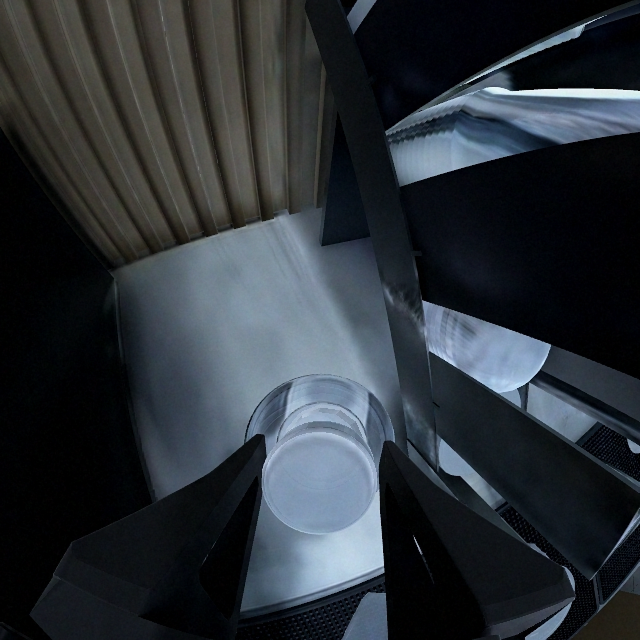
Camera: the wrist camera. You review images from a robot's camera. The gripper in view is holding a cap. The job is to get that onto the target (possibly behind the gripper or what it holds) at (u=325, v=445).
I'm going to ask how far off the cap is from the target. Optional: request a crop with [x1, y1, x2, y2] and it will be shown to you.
[200, 390, 410, 600]
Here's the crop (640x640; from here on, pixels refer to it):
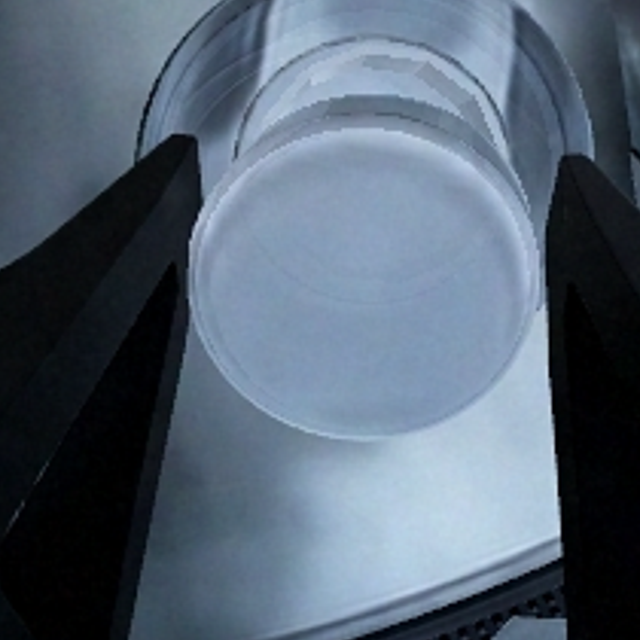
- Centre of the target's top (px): (382, 168)
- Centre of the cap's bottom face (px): (370, 251)
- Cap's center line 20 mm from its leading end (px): (372, 287)
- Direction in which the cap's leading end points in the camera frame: [0.00, 0.27, 0.96]
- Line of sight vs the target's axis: 5 deg

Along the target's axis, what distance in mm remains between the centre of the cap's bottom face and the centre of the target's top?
Hard to tell from nearly end-on: about 2 to 17 mm. A side view would settle it.
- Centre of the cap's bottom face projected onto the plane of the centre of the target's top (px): (365, 246)

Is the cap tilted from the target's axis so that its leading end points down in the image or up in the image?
Up

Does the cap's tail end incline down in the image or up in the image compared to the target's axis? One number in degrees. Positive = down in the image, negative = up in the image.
7

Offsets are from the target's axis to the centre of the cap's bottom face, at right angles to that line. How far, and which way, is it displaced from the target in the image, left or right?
2.4 mm left

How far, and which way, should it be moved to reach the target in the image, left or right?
2.4 mm right

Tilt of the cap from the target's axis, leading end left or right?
Right

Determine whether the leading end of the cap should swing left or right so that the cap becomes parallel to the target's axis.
Left

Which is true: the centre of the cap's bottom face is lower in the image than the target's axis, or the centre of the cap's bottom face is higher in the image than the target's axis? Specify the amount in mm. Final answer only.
Lower, 11.2 mm

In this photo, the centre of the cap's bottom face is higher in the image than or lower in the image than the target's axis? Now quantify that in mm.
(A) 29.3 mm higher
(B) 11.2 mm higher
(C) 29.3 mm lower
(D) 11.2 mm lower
D
